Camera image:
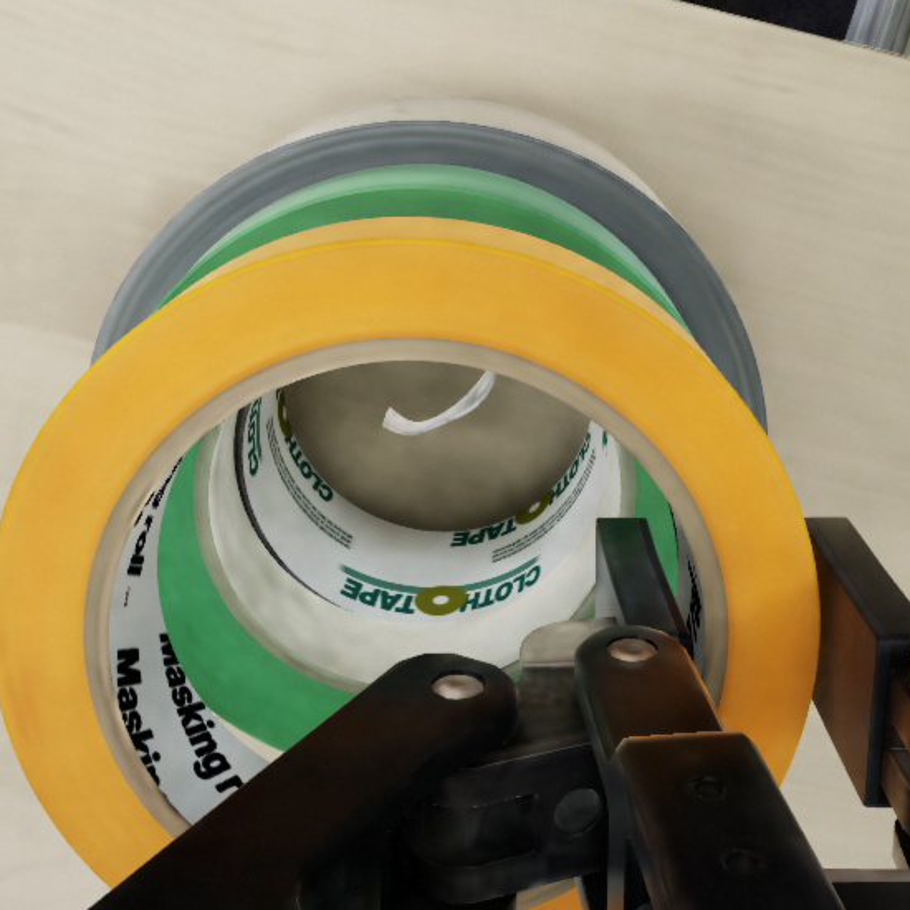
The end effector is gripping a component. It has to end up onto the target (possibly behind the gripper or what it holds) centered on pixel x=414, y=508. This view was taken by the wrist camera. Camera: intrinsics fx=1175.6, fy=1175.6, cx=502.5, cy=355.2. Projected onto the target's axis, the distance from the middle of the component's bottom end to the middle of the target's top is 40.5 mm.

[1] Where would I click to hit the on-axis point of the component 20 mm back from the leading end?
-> (408, 641)

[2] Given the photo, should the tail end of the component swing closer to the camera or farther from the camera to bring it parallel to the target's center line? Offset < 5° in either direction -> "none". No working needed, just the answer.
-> none

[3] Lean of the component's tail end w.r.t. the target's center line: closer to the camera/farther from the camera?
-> closer

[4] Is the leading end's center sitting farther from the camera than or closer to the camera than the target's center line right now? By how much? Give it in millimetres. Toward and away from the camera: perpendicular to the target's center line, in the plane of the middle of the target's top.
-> closer, 8 mm

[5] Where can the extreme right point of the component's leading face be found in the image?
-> (770, 631)

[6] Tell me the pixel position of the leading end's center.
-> (417, 577)

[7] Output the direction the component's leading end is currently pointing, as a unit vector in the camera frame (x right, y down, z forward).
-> [-0.01, -0.23, 0.97]

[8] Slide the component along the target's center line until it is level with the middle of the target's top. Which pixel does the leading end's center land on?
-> (433, 469)
